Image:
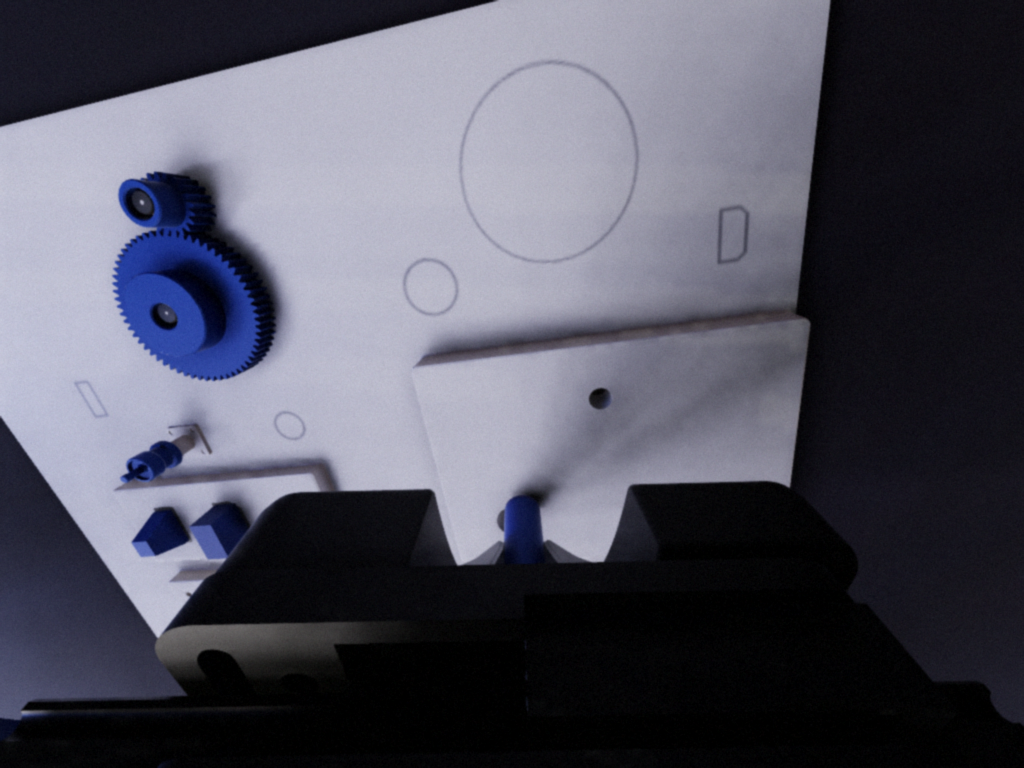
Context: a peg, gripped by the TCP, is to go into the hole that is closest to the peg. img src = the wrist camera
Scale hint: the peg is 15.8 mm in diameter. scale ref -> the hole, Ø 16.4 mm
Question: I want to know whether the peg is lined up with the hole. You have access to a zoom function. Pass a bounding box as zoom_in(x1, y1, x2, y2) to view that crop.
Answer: zoom_in(450, 440, 590, 580)
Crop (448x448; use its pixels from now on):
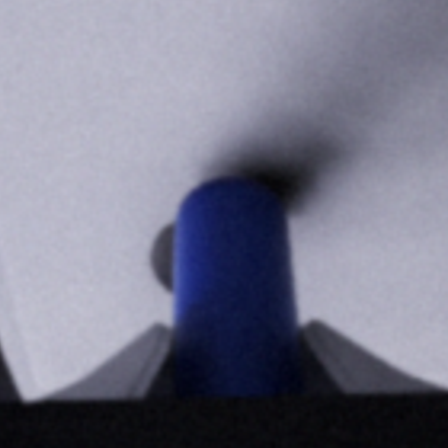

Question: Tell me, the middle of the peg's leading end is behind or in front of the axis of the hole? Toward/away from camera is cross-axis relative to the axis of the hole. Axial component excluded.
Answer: in front

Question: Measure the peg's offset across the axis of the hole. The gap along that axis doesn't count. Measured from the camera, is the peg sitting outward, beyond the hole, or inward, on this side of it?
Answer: Inward

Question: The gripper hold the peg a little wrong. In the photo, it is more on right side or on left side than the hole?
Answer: Right side

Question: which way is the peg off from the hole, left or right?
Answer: right

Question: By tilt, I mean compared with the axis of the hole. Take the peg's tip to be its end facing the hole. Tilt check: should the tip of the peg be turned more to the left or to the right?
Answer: right

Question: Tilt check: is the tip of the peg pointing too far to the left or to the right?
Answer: left

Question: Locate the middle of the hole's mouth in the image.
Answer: (207, 261)

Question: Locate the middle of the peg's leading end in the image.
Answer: (231, 221)

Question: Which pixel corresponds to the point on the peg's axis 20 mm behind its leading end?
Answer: (235, 323)

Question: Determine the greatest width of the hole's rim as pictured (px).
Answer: 113

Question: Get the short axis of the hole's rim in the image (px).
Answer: 90

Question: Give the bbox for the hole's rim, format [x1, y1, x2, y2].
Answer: [151, 214, 264, 306]

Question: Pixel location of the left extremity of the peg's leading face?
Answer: (175, 218)

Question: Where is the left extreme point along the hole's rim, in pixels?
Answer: (150, 254)

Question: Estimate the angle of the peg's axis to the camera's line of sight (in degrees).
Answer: 37

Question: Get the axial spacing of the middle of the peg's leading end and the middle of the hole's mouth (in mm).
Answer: 4.0

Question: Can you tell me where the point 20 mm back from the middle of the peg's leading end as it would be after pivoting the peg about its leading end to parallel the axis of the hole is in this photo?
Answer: (221, 329)

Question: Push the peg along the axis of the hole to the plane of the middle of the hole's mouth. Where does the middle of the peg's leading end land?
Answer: (233, 203)

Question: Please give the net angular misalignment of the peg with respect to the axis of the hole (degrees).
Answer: 6
